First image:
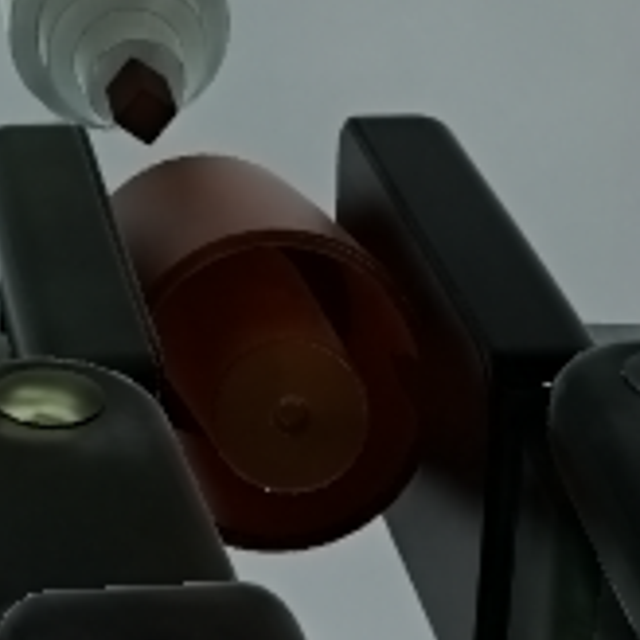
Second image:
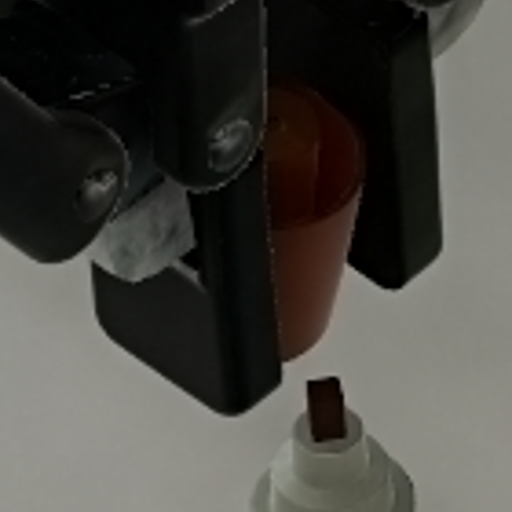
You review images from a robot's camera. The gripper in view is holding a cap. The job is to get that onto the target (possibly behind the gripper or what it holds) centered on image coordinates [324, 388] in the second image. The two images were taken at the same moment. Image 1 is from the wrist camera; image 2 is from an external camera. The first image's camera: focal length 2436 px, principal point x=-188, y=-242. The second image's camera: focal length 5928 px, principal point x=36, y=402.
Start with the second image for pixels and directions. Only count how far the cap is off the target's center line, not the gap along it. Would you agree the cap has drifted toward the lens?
No

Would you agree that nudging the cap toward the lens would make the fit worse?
No

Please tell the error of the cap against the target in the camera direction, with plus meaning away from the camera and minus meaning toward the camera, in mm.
+3.7 mm

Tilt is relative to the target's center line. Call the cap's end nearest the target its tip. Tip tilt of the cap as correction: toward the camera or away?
As correction, the tip should be tilted 10° toward the camera.

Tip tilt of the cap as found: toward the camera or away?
As found, the tip is tilted 10° away from the camera.

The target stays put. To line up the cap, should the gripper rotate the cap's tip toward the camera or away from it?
Rotate the tip 10° toward the camera.

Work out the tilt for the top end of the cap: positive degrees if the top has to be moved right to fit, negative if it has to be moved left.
-8°

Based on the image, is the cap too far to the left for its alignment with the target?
Yes
